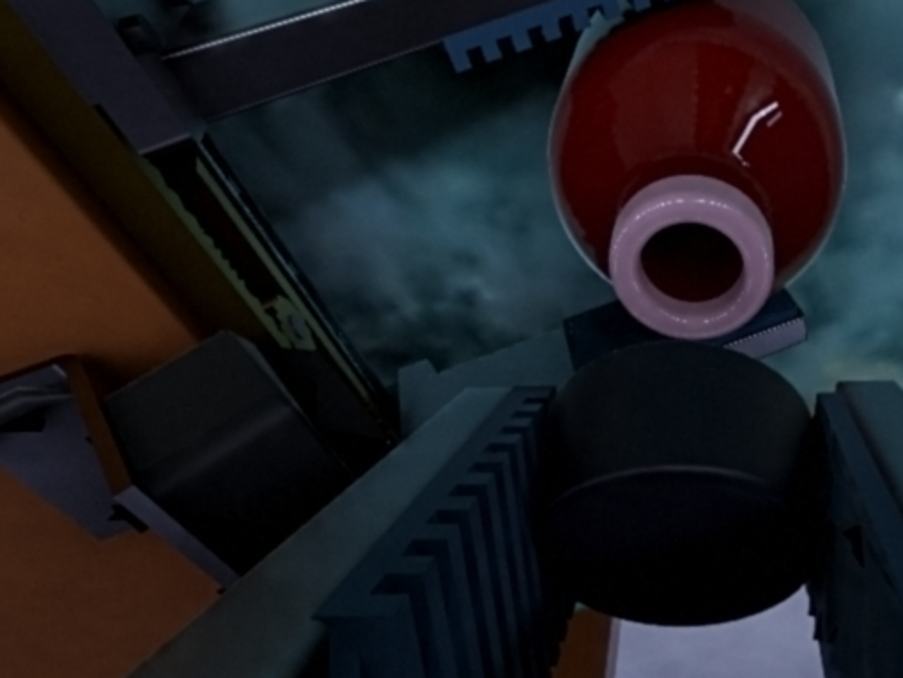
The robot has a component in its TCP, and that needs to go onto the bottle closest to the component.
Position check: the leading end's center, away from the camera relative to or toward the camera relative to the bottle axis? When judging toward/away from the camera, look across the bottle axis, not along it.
Toward
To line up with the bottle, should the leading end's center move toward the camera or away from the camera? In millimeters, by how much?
Away, 4 mm
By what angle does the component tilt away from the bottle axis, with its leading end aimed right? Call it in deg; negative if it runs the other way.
-1
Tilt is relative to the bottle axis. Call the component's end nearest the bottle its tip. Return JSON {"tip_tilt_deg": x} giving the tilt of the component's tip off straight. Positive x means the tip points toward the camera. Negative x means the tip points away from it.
{"tip_tilt_deg": 2}
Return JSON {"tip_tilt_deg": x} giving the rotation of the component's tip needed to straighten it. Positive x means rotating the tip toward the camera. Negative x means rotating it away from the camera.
{"tip_tilt_deg": -2}
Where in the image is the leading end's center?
(680, 441)
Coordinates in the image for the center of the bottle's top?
(690, 276)
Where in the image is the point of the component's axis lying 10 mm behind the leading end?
(677, 524)
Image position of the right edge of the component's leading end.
(812, 448)
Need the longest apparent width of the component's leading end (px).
268 px
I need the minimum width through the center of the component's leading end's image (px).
181 px
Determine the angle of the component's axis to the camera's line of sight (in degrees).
48°
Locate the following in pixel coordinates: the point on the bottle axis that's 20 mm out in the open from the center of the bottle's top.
(683, 376)
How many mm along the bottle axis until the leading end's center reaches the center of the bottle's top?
34 mm
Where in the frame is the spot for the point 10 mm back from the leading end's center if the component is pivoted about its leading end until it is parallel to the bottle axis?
(675, 522)
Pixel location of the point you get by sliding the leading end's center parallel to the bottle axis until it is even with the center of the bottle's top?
(692, 248)
